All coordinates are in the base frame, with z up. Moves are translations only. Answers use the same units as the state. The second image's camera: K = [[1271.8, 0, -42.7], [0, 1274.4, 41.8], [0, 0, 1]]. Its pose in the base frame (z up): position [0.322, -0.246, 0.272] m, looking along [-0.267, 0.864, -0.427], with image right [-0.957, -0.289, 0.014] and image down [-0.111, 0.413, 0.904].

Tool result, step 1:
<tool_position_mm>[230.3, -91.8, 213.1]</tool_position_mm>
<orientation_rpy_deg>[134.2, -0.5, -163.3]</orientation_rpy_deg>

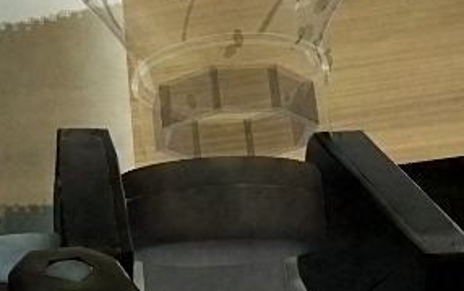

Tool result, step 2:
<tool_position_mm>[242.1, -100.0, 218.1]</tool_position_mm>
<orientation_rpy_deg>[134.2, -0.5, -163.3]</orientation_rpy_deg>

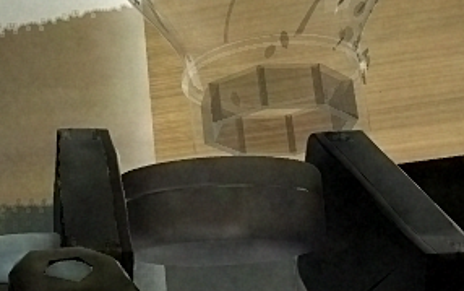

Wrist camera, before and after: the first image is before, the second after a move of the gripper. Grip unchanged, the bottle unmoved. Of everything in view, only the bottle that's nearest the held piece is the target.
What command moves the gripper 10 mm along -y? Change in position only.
[0.0, -10.0, 0.0]
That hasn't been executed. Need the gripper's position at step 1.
[230.3, -91.8, 213.1]
